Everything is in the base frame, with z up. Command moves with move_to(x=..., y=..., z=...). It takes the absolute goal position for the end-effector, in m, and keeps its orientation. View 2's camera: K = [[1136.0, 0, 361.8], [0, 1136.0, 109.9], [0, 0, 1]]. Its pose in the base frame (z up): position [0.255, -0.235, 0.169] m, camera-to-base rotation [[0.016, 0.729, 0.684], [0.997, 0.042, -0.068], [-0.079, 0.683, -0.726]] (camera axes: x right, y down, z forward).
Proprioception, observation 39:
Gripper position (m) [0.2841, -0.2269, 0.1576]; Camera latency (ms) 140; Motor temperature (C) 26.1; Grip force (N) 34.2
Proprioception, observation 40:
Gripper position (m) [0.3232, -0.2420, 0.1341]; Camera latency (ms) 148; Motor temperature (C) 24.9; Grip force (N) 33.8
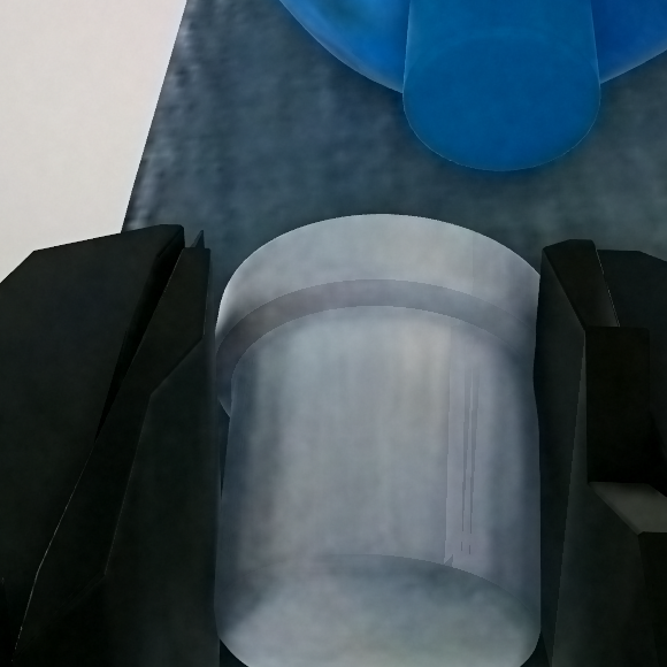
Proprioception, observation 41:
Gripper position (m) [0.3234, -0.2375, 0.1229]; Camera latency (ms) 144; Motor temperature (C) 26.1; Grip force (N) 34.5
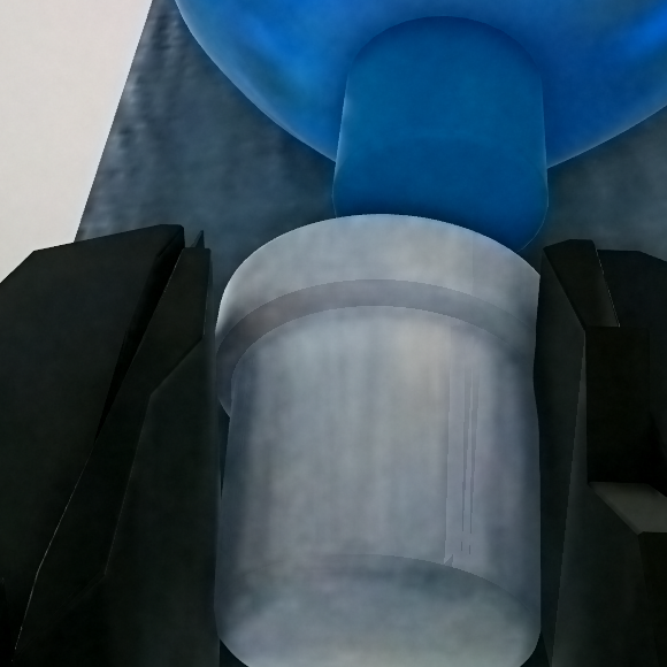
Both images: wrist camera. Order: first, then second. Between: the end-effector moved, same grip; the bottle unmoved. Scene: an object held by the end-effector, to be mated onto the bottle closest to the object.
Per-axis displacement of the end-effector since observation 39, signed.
[0.0393, -0.0106, -0.0347]
